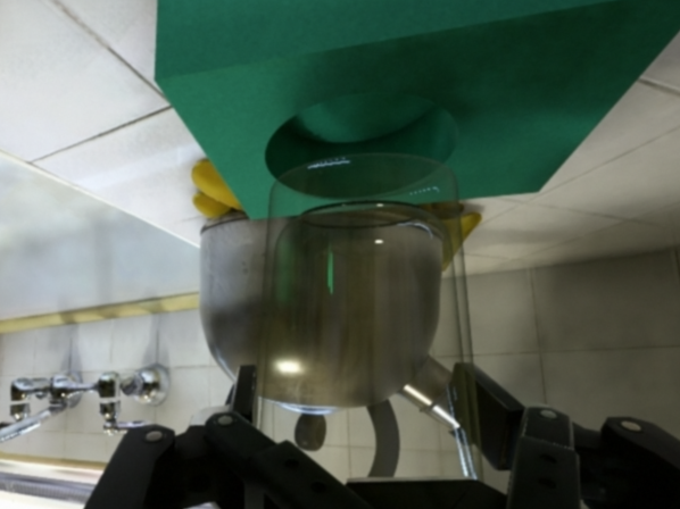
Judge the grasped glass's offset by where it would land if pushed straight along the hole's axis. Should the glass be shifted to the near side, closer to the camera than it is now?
No
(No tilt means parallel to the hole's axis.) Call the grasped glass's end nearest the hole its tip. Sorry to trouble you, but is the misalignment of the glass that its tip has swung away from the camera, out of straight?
No
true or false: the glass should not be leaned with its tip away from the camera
false
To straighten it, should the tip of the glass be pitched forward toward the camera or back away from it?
The tip should be pitched back away from the camera.
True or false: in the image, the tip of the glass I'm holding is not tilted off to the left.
True
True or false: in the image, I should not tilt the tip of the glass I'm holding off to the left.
False
